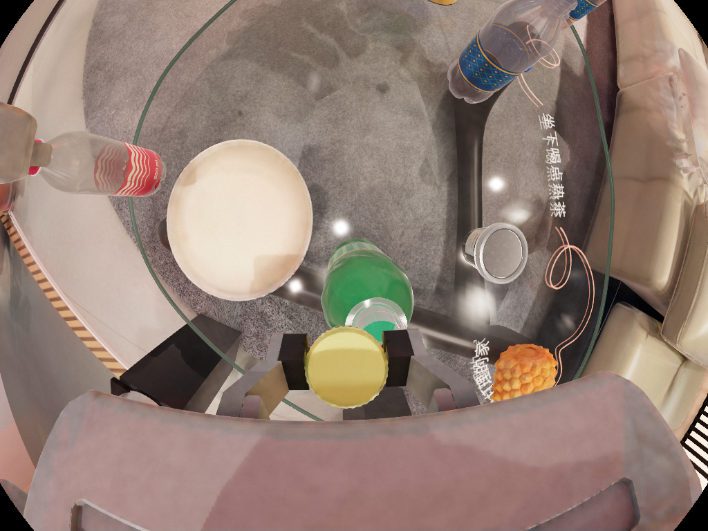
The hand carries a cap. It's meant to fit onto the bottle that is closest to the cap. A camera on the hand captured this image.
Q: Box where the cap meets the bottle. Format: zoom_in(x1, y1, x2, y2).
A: zoom_in(270, 240, 480, 450)
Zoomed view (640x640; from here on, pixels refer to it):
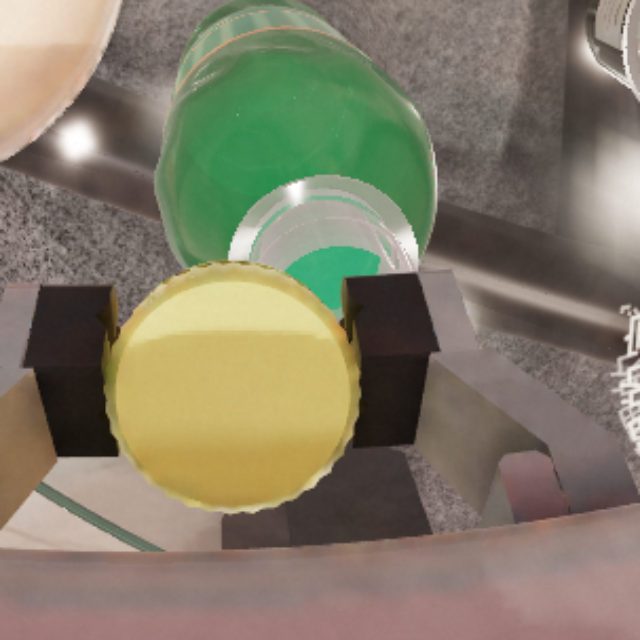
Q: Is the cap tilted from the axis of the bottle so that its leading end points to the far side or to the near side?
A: Far side
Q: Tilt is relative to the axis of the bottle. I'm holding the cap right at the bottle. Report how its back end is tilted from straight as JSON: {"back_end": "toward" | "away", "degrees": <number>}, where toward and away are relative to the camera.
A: {"back_end": "toward", "degrees": 20}
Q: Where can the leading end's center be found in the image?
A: (232, 371)
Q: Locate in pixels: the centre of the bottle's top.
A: (337, 311)
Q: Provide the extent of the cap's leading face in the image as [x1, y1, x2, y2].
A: [119, 260, 345, 478]
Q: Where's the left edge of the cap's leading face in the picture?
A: (120, 388)
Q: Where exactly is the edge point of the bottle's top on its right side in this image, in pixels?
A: (419, 295)
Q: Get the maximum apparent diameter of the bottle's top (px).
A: 166 px
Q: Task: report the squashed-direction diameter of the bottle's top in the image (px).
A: 146 px
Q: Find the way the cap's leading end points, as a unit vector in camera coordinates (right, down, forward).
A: [-0.03, 0.18, 0.98]
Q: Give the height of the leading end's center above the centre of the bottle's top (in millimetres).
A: 15 mm
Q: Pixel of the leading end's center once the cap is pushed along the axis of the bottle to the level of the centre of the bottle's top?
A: (230, 325)
